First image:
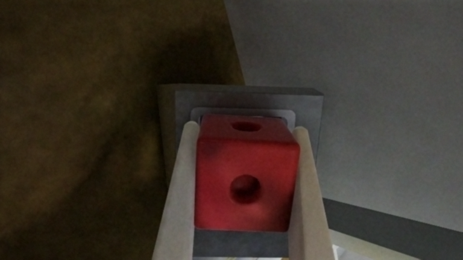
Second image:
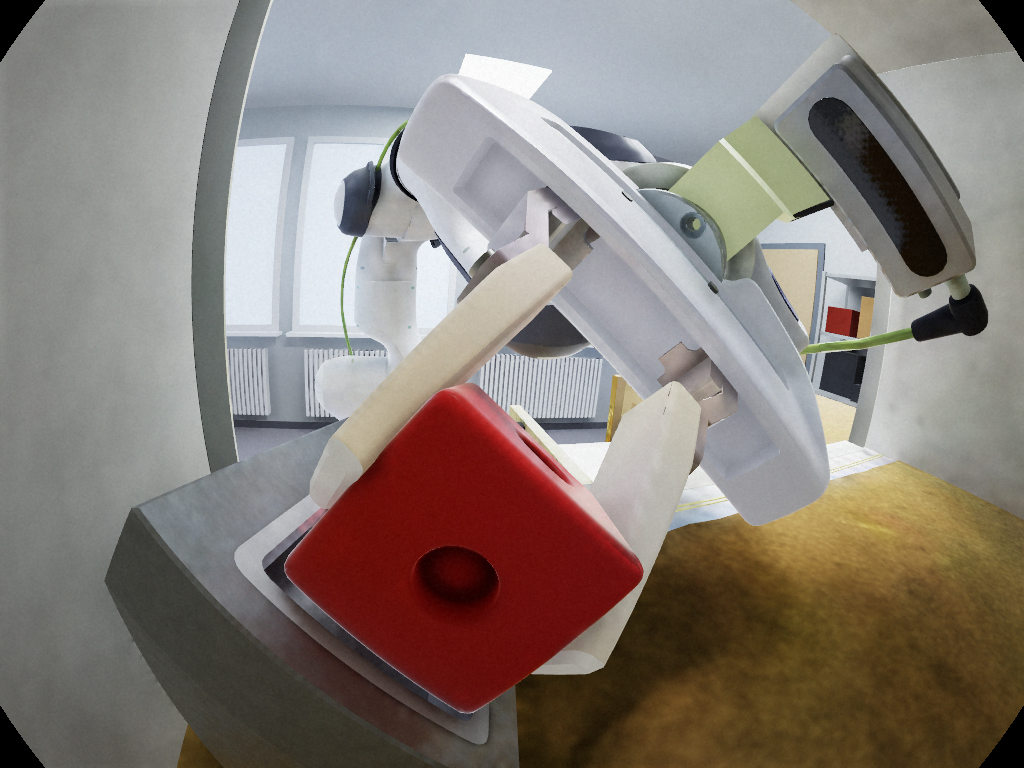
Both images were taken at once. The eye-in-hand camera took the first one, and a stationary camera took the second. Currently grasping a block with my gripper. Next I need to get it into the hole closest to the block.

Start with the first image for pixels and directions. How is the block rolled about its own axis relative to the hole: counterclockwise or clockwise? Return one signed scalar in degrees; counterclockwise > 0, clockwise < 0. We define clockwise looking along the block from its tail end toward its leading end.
-2
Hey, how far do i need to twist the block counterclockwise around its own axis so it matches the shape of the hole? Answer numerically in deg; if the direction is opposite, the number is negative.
+2
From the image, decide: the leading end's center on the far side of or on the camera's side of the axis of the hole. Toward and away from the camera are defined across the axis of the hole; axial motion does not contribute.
Camera's side
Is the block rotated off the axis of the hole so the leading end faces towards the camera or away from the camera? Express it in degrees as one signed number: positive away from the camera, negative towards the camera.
-1
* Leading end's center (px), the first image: [240, 152]
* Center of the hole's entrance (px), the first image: [241, 157]
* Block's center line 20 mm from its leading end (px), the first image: [242, 171]
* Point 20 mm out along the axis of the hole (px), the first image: [244, 177]
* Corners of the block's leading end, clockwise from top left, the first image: [203, 112], [282, 117], [274, 188], [199, 185]
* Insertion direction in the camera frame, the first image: [-0.03, -0.28, 0.96]
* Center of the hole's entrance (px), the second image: [395, 589]
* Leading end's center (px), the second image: [398, 598]
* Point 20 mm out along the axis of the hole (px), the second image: [471, 517]
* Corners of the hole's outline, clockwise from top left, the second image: [255, 564], [349, 483], [481, 597], [472, 726]
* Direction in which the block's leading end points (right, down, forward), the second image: [-0.69, 0.72, 0.01]
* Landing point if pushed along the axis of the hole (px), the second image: [394, 601]
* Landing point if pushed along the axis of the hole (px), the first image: [239, 151]
